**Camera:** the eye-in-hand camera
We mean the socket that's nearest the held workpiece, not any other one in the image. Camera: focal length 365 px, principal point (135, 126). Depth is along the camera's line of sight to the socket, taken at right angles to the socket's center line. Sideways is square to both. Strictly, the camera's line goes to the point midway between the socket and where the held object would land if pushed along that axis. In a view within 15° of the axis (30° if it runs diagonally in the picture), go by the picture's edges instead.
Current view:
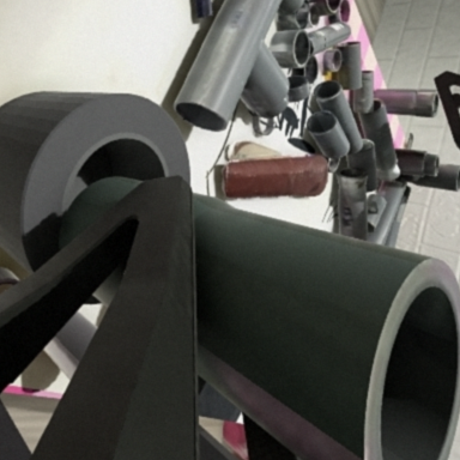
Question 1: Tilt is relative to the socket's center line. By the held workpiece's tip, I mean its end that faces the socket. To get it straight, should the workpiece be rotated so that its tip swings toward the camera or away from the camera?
Toward the camera

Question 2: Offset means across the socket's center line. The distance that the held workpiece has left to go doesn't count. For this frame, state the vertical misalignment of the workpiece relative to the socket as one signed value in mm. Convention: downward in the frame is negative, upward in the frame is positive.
-11.7 mm

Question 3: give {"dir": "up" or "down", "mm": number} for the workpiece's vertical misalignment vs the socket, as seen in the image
{"dir": "down", "mm": 11.7}
